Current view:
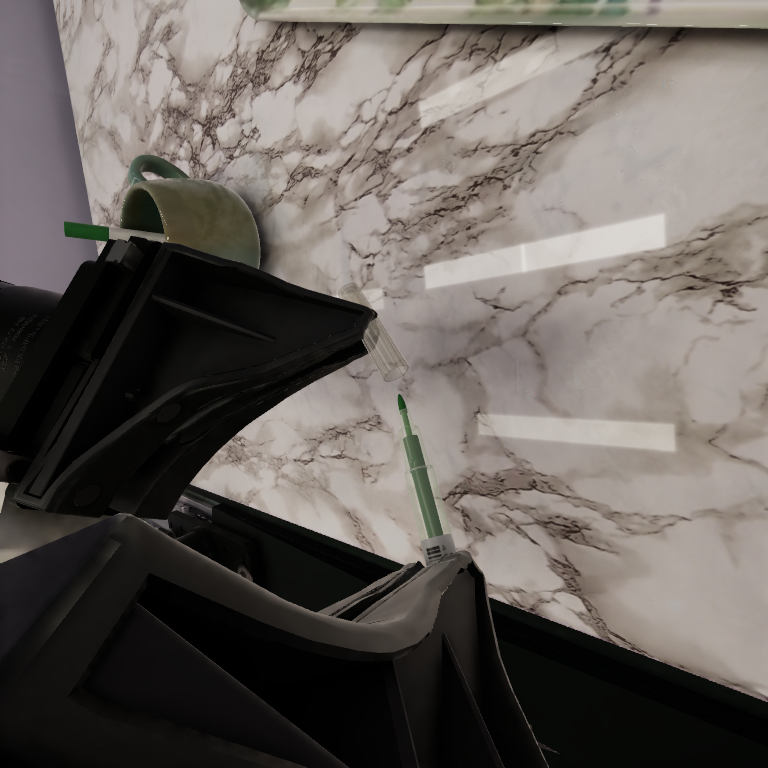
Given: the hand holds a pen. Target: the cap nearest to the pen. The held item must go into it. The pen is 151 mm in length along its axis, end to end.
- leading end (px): (399,394)
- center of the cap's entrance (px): (396,373)
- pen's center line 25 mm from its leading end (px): (417,463)
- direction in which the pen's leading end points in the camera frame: [-0.22, -0.89, 0.39]
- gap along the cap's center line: 8 mm
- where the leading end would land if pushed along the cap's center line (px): (388,375)
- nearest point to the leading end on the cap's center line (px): (407,391)
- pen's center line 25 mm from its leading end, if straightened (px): (435,456)

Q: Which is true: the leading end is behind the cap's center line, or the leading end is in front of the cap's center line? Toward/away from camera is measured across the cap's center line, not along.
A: in front

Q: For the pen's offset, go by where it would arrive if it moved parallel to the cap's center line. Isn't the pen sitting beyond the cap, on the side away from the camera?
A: No
